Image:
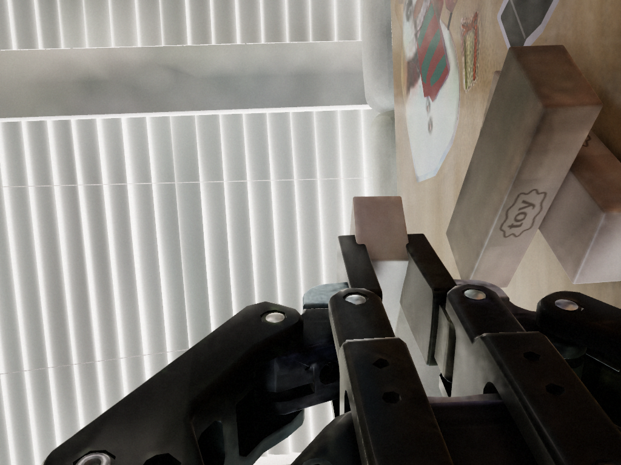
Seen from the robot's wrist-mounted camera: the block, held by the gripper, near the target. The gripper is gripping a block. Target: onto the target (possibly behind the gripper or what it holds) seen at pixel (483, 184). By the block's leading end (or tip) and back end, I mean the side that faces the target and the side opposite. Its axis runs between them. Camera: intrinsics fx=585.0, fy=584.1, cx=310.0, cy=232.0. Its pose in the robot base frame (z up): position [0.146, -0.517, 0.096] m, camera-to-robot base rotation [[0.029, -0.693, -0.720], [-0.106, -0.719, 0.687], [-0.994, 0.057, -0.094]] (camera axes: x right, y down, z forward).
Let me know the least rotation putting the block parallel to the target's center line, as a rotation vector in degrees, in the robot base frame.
[5, 2, 0]
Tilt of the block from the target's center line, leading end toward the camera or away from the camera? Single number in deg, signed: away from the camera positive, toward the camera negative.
-5
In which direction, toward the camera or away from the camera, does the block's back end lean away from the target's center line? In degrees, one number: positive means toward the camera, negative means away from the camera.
-5
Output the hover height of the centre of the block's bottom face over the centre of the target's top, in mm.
22 mm
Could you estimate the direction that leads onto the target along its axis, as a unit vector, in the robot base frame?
[0.00, 0.00, -1.00]
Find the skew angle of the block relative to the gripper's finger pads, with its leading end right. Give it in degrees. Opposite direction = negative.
+87
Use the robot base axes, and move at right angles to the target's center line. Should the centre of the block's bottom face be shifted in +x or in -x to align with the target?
+x
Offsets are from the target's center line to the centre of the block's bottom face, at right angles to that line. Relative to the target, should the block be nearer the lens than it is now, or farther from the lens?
Nearer
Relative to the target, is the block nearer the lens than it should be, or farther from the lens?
Farther
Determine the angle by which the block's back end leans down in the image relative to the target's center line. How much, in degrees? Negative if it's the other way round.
-3
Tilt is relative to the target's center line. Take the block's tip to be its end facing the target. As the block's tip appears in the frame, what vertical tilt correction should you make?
Tip tilted up
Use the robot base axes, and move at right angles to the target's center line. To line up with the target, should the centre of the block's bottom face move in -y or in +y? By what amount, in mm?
+y, 5 mm
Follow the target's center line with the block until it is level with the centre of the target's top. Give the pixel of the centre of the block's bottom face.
(454, 294)
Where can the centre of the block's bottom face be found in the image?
(392, 298)
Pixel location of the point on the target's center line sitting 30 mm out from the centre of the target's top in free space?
(380, 189)
